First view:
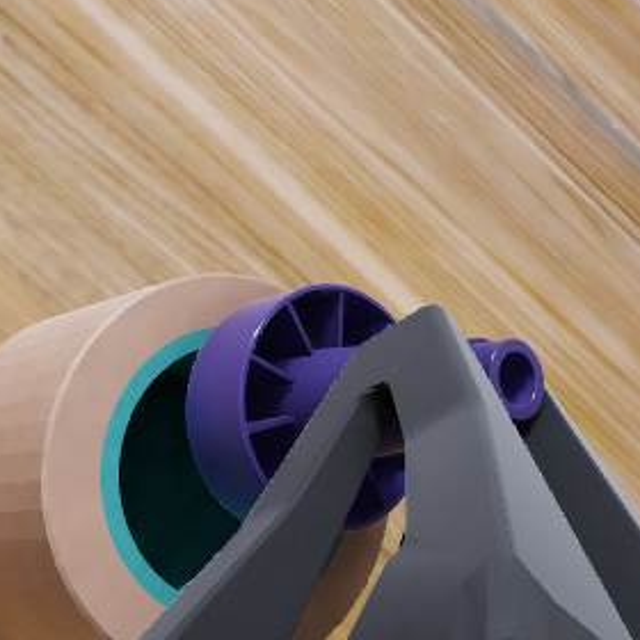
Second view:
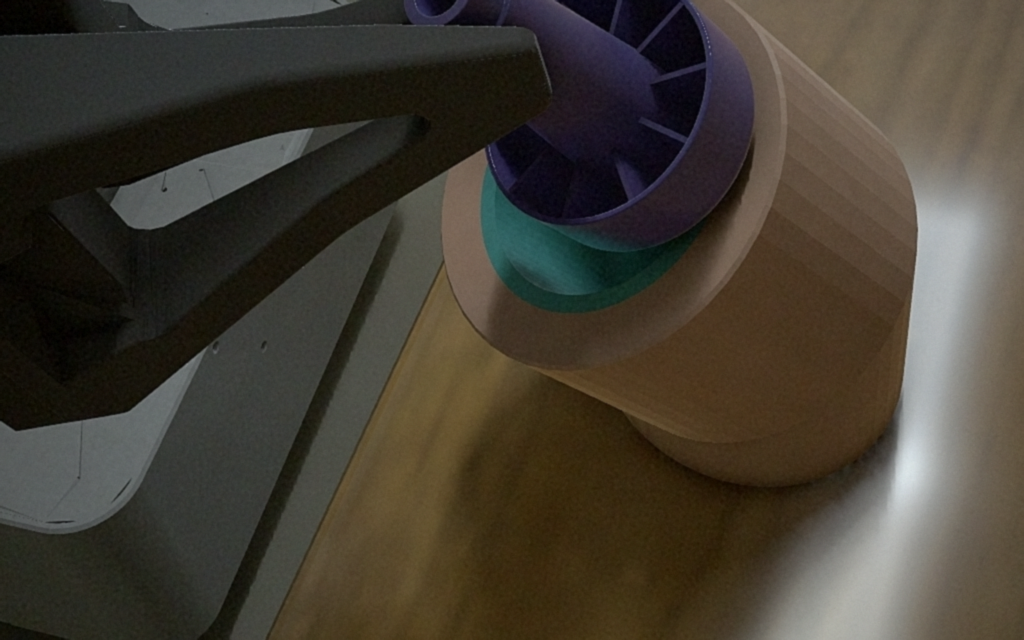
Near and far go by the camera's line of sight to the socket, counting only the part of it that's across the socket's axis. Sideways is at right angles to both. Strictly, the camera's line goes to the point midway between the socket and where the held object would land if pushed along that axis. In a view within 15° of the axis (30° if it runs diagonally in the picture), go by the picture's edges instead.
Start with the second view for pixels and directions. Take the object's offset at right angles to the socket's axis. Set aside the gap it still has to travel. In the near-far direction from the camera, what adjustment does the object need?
Move it farther from the camera.
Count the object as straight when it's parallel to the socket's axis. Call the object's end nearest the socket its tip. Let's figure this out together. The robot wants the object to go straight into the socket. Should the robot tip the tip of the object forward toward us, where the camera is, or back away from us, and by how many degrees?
Forward toward us, 4 degrees.
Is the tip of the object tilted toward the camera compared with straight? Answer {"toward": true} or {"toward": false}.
{"toward": false}
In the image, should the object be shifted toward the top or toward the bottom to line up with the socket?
Toward the bottom
